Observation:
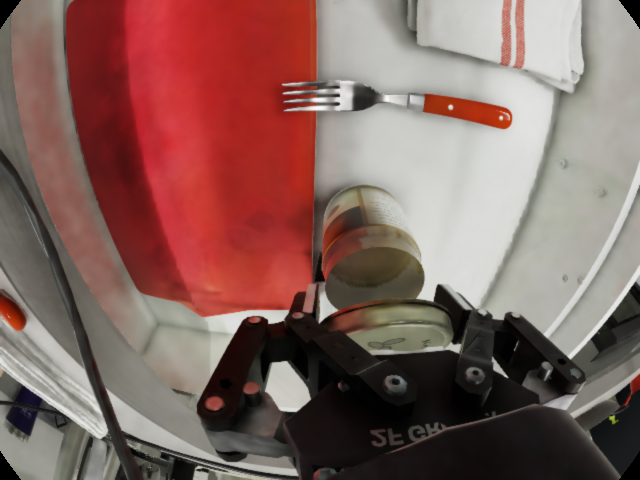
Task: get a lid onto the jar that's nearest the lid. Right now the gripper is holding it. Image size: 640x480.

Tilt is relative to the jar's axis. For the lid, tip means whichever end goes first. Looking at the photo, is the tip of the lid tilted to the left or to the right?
To the right.

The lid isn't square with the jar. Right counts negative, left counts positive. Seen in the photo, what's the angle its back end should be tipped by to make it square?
-3°

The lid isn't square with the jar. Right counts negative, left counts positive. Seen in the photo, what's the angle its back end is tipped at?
3°

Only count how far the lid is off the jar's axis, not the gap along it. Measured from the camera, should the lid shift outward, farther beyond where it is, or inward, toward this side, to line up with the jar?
Outward

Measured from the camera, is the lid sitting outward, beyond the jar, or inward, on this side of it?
Inward

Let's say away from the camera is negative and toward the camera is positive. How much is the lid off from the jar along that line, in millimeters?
+4.2 mm

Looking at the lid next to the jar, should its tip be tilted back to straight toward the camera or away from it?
Its tip should be tilted back away from the camera.

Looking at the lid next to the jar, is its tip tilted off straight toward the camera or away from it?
Its tip is tilted off toward the camera.
